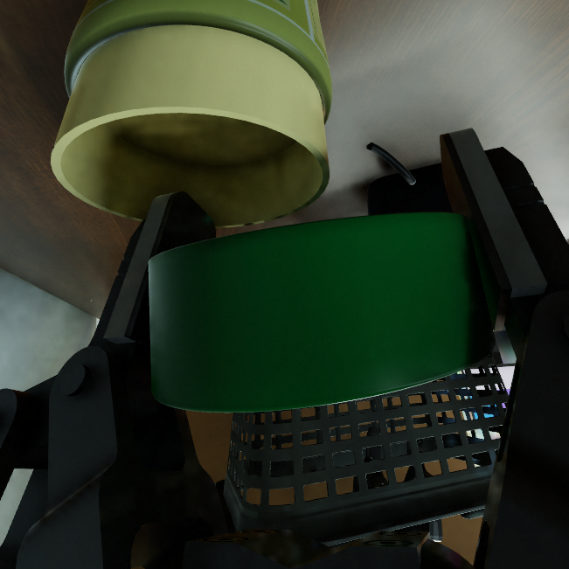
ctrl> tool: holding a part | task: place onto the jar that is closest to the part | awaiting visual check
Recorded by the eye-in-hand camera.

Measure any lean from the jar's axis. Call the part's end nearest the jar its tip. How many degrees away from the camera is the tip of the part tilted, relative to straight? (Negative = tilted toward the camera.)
-10°

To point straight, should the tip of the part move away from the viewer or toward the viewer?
away

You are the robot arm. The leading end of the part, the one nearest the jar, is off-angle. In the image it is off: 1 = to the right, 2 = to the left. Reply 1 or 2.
2
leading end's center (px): (310, 245)
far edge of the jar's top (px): (214, 228)
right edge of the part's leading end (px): (446, 228)
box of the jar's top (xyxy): [51, 105, 330, 228]
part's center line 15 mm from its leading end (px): (319, 315)
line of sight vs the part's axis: 85°
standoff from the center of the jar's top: 15.4 mm
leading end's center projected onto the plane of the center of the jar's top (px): (306, 184)
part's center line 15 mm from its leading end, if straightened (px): (316, 315)
